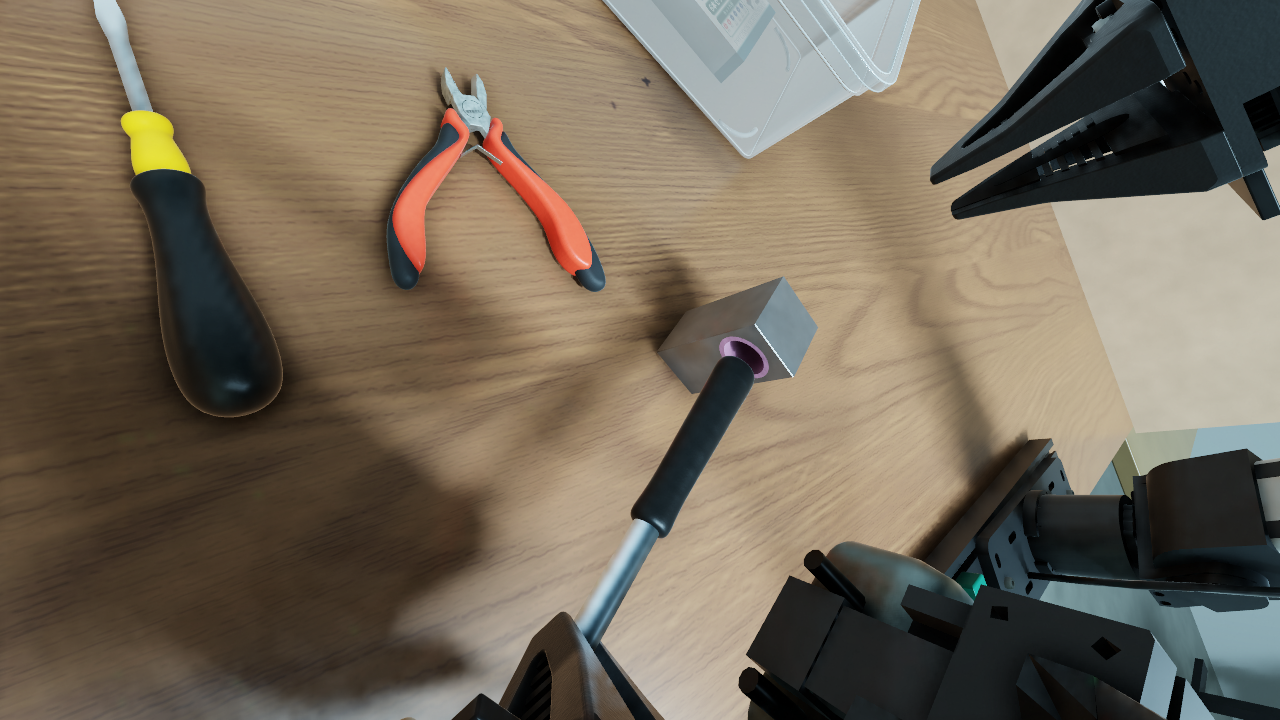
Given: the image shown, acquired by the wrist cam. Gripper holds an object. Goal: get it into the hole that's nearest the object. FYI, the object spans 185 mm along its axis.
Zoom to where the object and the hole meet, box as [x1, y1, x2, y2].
[630, 300, 820, 490]
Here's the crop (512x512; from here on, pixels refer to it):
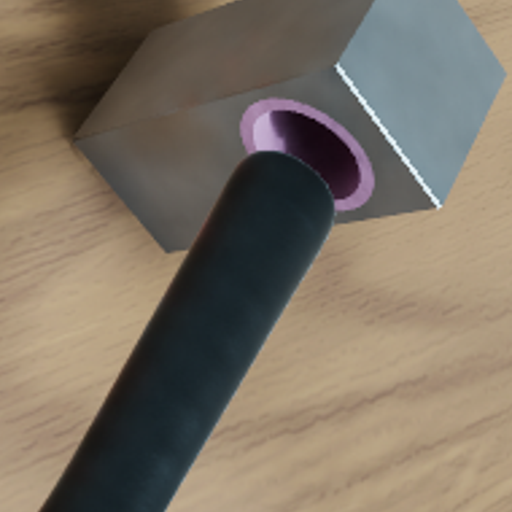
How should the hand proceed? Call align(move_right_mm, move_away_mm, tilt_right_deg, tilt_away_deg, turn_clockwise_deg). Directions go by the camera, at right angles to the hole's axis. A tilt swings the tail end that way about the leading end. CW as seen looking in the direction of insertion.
align(-0.3, 3.7, 0, 1, 0)
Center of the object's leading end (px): [293, 181]
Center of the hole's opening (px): [306, 156]
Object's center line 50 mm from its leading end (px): [159, 412]
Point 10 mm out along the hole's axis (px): [282, 195]
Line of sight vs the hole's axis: 51°
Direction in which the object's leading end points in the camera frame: [0.50, -0.67, 0.55]
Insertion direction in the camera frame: [0.51, -0.67, 0.54]
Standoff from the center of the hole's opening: 9 mm
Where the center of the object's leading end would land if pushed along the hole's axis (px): [314, 145]
